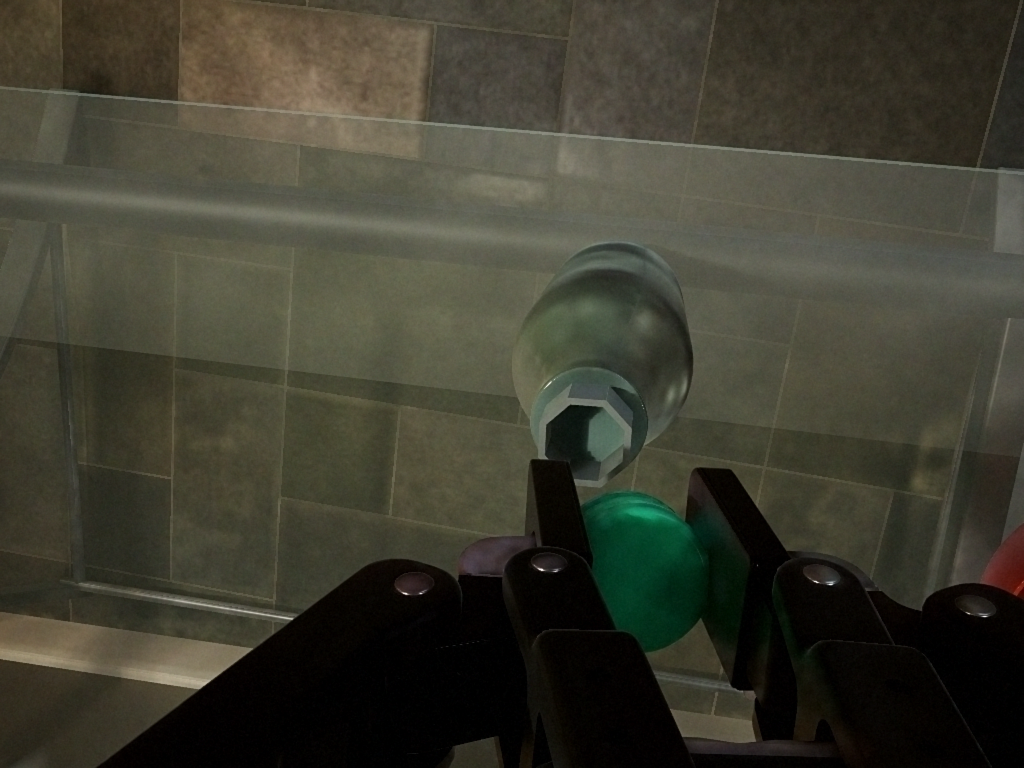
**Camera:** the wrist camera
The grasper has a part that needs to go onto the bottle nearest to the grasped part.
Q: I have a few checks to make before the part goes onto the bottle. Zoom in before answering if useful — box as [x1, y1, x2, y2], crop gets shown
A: [450, 300, 820, 670]
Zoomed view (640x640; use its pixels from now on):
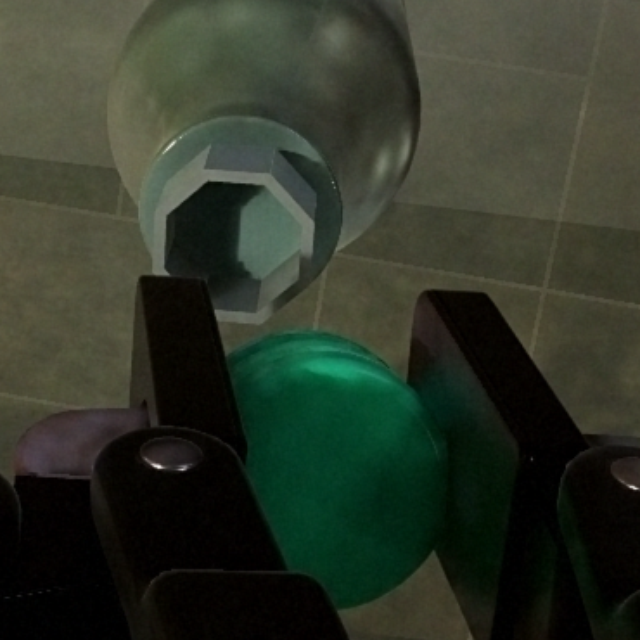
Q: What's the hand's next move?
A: Swing the part's back end 11° to the left and 12° further from the camera, pivoting on its leading end. Shift the part 10.3 mm to the left and 12.9 mm nearer to the camera. Then push it straight on.
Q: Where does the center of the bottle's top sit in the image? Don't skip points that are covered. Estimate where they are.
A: [231, 248]
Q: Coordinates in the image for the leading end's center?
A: [297, 446]
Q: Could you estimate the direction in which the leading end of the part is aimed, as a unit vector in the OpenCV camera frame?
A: [-0.07, -0.08, 0.99]
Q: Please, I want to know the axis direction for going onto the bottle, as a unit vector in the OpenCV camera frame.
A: [0.15, -0.26, 0.96]
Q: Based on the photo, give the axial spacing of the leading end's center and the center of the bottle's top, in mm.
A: 23.4
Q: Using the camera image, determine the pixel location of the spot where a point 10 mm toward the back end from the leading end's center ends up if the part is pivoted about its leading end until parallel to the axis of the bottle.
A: [294, 490]
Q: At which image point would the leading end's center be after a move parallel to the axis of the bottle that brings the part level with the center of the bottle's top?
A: [304, 361]
